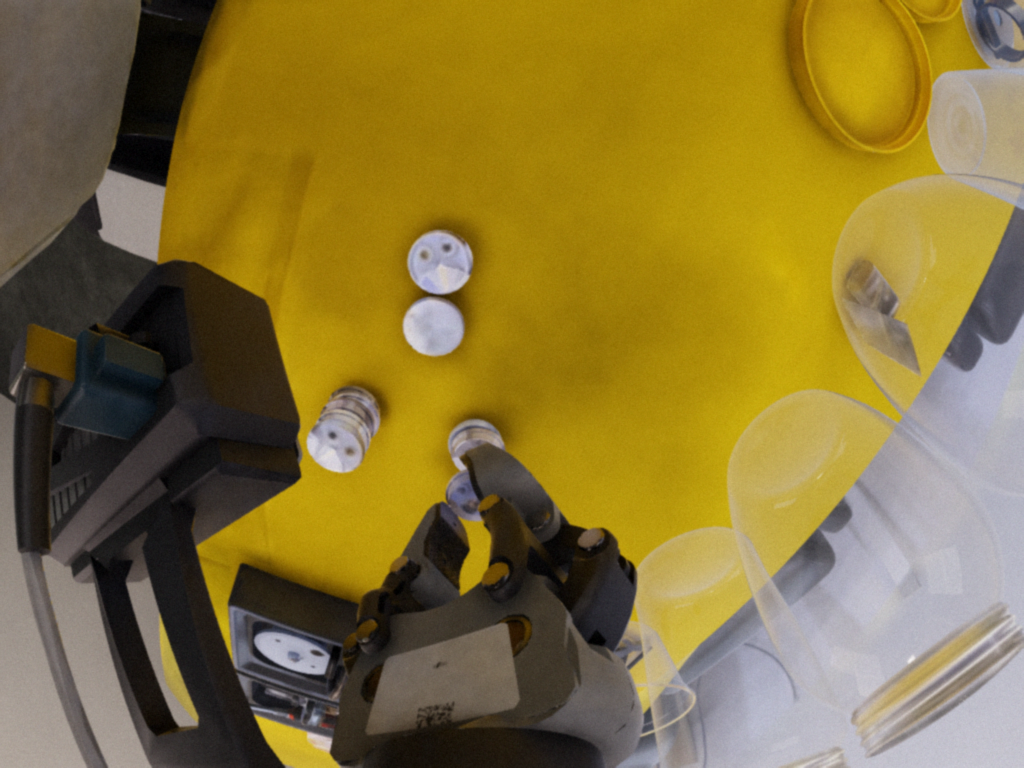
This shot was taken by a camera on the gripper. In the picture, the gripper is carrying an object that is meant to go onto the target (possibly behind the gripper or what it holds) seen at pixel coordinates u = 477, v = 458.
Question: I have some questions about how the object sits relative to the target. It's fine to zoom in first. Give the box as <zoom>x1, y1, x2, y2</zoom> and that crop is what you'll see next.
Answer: <zoom>400, 400, 540, 540</zoom>
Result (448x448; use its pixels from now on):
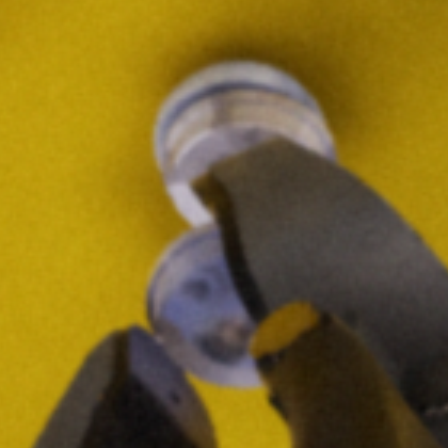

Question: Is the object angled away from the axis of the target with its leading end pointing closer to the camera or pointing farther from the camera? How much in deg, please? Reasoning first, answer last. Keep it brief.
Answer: If it were straight, the object would be seen about 42° from end-on
It's seen about 37° from end-on
Its tail end leans 42 - 37 = 5° closer to the camera, so its leading end points farther from the camera
Final answer: 5° farther

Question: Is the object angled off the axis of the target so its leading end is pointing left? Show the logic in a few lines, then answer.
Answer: Leading end at [242, 293]
10 mm back along its center line: [245, 339]
If it were straight, that would be at [240, 344]
The difference has a component of 4.7 px right
At about 7.74 px/mm, that's 4.7 / 7.74 = 0.6 mm
Its tail end leans asin(0.6 / 10) = 3° that way, so its leading end points left
Final answer: yes

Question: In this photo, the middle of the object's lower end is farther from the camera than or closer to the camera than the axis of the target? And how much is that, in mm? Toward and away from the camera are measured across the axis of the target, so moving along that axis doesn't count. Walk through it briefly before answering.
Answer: Leading end at [242, 293], target at [248, 186]
Gap along the axis ≈ 21.3 mm
Pushed straight on, it lands at [247, 195]
Its miss has a component of 9.0 px farther from the camera
Scale that way ≈ 5.36 px/mm
Offset = 9.0 / 5.36 = 1.7 mm
Final answer: 1.7 mm farther
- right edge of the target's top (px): [328, 189]
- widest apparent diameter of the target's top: 160 px
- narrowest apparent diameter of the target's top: 124 px
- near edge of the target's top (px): [251, 121]
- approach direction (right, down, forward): [-0.03, -0.49, 0.87]
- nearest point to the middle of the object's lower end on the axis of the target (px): [244, 283]
